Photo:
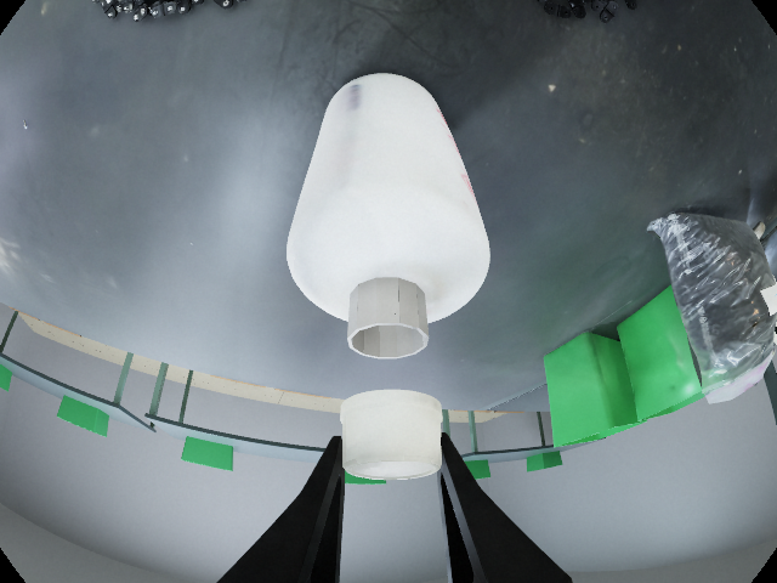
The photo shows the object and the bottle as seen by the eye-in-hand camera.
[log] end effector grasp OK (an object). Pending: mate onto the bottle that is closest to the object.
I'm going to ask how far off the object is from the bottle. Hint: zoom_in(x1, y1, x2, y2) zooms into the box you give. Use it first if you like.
zoom_in(290, 290, 500, 500)
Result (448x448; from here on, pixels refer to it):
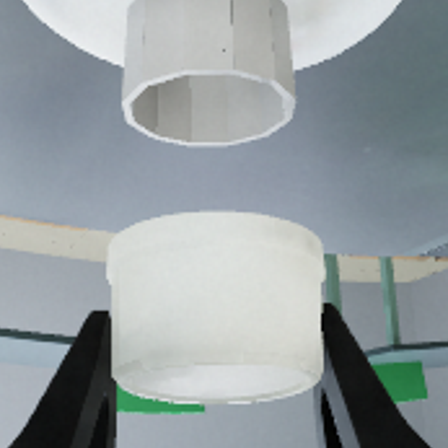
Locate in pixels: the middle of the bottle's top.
x=209, y=112
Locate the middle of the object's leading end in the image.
x=215, y=254
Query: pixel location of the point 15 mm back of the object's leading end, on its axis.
x=218, y=329
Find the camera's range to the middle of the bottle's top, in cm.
12.7 cm
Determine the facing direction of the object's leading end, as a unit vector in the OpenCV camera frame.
[-0.02, -0.71, 0.71]
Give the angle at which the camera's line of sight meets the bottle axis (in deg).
64 degrees
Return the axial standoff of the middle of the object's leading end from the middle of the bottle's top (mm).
23.8 mm
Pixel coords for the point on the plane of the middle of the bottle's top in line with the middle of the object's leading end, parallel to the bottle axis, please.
x=213, y=139
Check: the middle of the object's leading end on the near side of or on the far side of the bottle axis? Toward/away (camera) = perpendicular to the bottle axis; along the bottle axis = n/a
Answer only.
far side
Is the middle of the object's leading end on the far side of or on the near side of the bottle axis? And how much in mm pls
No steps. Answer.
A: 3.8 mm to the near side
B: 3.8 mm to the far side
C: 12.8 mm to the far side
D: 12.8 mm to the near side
C
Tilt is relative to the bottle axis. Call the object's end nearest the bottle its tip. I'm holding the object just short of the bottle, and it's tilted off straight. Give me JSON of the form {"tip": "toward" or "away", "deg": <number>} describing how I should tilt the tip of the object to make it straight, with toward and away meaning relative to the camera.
{"tip": "toward", "deg": 10}
